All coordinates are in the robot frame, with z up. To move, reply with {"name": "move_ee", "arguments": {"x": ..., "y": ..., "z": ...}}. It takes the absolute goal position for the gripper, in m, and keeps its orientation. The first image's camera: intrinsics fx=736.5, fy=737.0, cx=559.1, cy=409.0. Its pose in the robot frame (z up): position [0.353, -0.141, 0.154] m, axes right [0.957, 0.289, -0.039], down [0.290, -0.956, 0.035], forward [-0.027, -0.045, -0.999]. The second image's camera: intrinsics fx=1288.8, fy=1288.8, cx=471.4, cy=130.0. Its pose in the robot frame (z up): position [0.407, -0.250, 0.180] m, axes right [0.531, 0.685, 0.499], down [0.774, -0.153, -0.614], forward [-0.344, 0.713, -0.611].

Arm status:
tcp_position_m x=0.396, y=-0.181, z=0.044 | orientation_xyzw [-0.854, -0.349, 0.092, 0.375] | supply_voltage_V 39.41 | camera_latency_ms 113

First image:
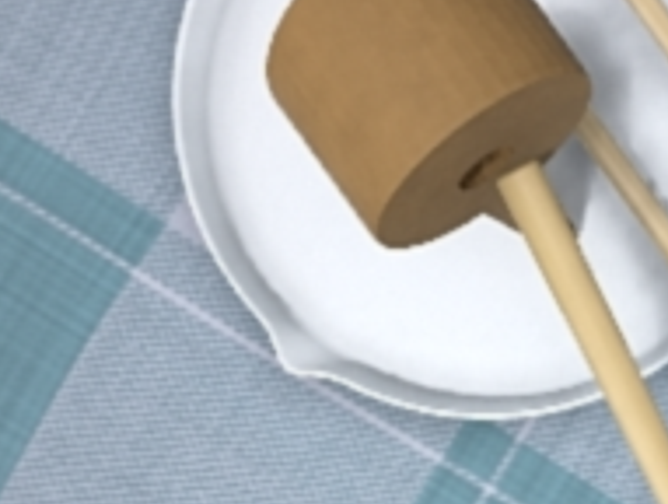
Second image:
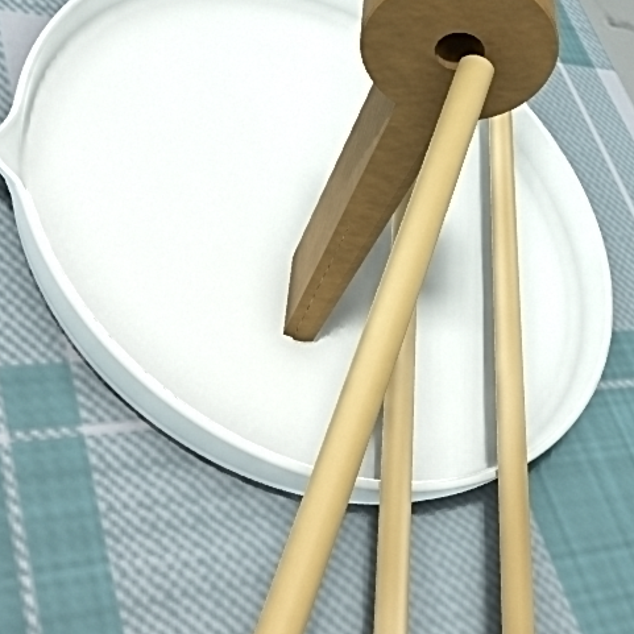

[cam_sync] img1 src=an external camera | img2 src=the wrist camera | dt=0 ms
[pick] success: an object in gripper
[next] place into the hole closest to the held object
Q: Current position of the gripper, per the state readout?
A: x=0.396, y=-0.181, z=0.044
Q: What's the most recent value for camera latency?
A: 113 ms
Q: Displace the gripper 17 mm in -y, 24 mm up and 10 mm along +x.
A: {"name": "move_ee", "arguments": {"x": 0.406, "y": -0.198, "z": 0.068}}
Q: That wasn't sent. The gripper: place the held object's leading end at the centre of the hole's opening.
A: {"name": "move_ee", "arguments": {"x": 0.393, "y": -0.182, "z": 0.043}}
